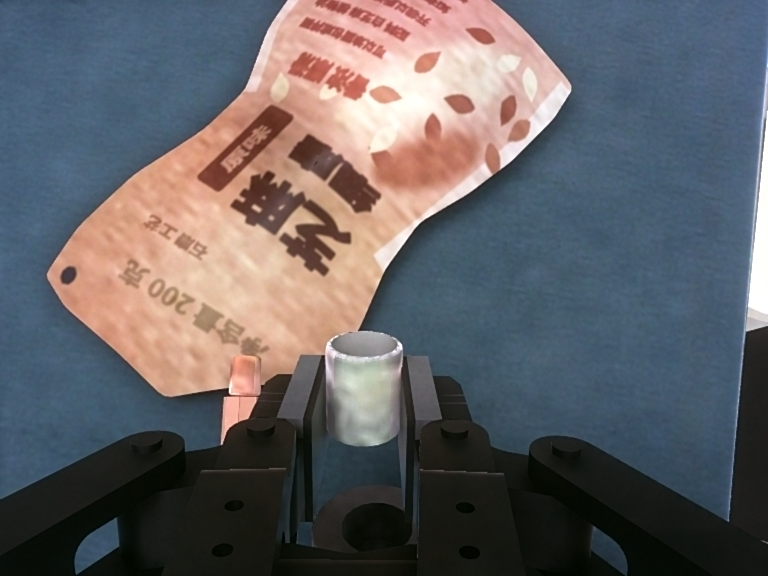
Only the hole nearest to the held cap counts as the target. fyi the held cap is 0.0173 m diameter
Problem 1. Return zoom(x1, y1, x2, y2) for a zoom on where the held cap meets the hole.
zoom(240, 236, 580, 576)
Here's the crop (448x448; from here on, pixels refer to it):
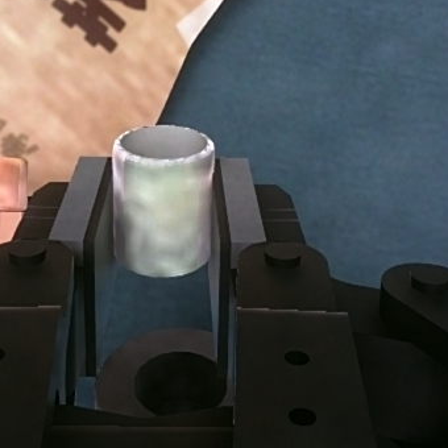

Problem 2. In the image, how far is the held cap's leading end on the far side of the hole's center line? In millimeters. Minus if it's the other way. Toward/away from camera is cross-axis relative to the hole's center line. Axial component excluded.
-2.3

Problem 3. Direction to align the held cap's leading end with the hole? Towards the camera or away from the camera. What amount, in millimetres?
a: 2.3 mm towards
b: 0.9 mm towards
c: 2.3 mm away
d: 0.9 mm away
c

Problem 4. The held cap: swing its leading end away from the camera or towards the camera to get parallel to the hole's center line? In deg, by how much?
Away, 6 deg

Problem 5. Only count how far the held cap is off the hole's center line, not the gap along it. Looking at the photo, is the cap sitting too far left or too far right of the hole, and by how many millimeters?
Too far left, 3.5 mm

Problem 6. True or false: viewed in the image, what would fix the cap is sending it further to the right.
True
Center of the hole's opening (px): (180, 383)
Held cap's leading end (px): (162, 254)
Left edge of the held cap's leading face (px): (113, 253)
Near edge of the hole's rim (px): (180, 419)
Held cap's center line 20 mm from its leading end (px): (163, 150)
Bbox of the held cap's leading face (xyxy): [113, 230, 211, 279]
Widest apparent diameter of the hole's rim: 93 px
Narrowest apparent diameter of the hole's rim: 68 px
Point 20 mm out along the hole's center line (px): (181, 299)
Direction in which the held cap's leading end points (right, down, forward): [-0.02, 0.95, 0.30]
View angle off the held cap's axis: 61 deg
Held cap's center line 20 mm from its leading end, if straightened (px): (162, 155)
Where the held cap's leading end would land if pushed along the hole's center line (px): (162, 392)
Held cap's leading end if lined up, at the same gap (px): (182, 246)
